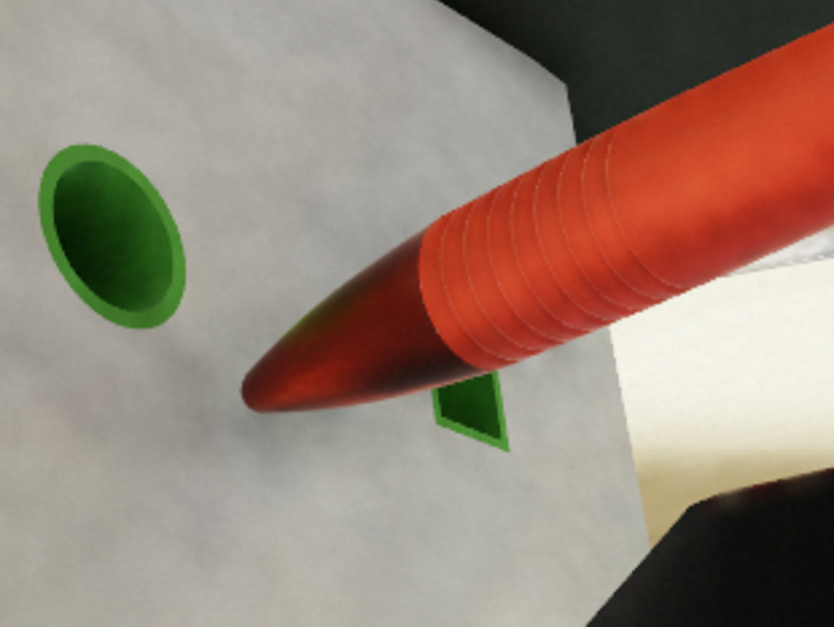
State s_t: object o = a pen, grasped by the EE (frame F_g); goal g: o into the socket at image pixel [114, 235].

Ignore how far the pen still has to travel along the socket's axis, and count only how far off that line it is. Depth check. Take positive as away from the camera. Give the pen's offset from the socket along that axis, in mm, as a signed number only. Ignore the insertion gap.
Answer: +0.9
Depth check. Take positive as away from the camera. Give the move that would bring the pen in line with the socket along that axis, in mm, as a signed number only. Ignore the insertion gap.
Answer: -0.9
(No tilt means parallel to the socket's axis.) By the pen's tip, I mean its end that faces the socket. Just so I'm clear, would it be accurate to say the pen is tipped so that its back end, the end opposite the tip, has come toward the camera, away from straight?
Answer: Yes
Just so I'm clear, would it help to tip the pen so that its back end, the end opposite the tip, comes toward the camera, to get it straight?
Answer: No
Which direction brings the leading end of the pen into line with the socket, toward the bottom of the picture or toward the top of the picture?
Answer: up
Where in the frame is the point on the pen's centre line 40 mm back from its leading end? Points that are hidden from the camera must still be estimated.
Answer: [761, 157]
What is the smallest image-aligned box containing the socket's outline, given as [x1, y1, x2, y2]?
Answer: [52, 160, 173, 311]
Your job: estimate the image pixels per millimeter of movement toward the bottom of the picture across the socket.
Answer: 15.1
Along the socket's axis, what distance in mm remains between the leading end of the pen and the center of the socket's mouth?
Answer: 2.9 mm
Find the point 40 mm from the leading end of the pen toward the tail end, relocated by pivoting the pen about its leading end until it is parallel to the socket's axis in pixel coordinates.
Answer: [777, 110]
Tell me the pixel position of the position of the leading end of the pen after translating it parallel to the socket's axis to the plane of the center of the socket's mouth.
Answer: [217, 413]
